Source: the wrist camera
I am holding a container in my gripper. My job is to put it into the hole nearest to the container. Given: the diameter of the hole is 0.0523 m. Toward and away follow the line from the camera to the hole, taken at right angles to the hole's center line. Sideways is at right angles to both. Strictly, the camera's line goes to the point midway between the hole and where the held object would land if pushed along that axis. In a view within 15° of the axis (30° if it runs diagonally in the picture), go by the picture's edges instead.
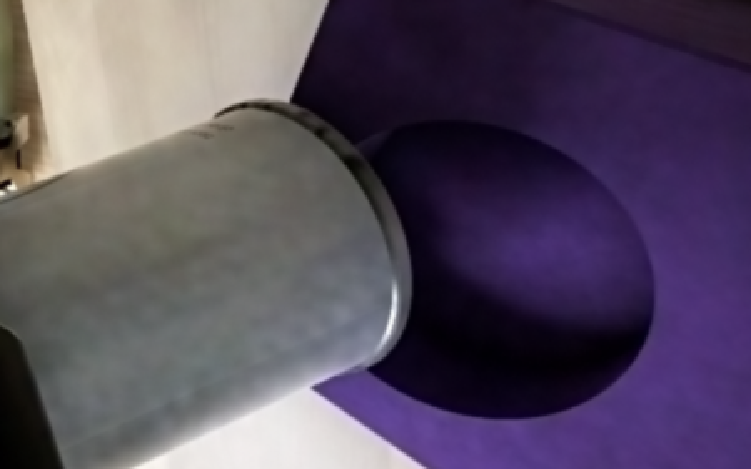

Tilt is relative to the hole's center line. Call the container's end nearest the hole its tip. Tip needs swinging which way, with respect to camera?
Away from the camera.

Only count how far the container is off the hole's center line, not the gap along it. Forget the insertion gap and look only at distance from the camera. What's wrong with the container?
Too far from the camera.

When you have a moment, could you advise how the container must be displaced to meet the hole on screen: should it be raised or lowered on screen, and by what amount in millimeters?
Lowered, 19.6 mm
